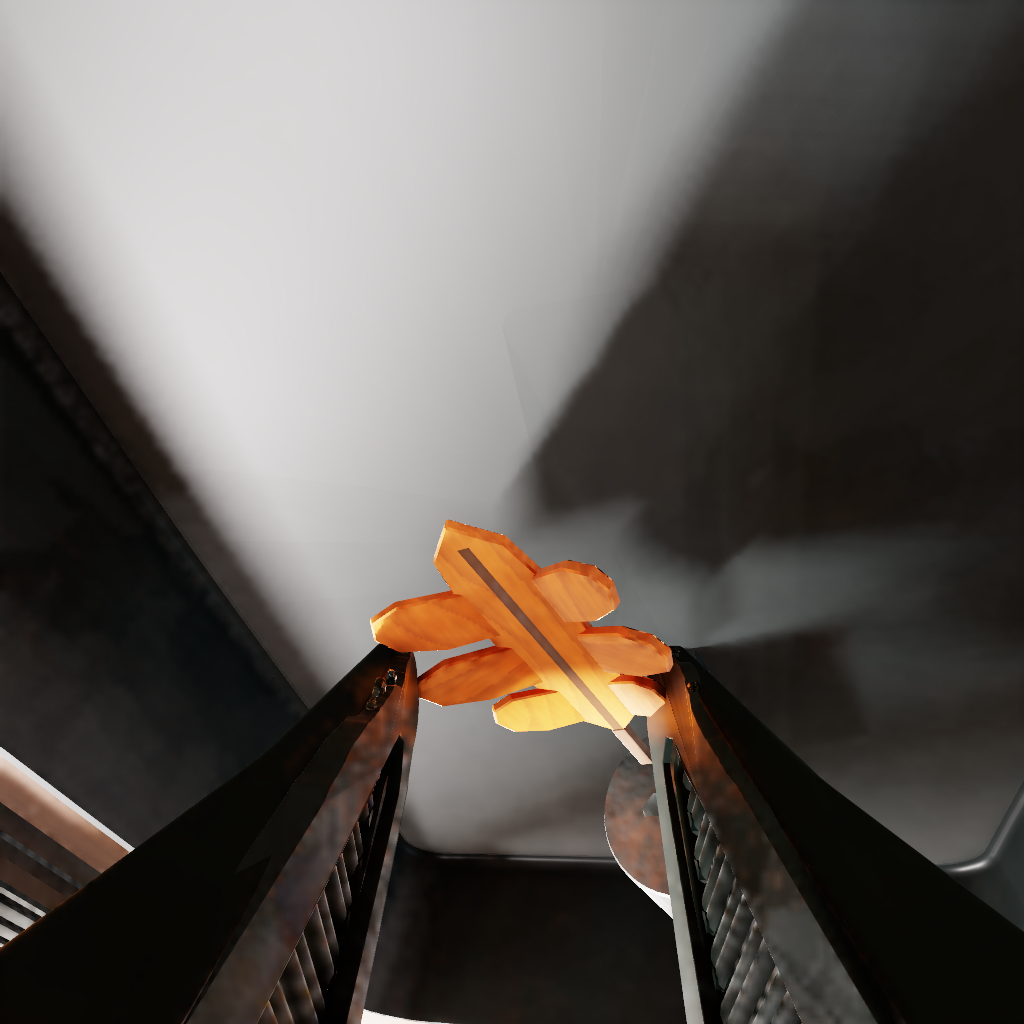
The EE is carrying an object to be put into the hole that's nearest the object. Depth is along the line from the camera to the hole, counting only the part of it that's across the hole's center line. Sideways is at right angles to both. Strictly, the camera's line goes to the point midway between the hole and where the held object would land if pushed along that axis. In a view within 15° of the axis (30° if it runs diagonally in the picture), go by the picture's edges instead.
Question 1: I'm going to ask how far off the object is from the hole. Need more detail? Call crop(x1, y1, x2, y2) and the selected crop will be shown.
crop(370, 520, 730, 880)
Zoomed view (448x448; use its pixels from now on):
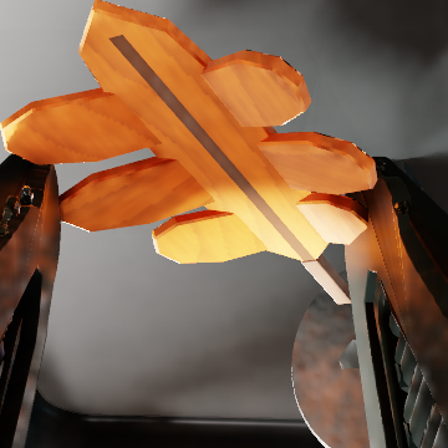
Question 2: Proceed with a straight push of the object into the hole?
No. Swing the object's rear end 6° away from the camera, pivoting on its leading end. Move the object 7.0 mm toward the camera. Then push it straight in.
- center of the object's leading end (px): (345, 297)
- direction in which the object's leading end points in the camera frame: [0.48, 0.64, 0.60]
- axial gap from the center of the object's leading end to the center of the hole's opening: 5.0 mm
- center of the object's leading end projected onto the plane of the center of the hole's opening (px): (359, 315)
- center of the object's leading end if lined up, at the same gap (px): (375, 332)
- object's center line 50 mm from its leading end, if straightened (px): (154, 66)
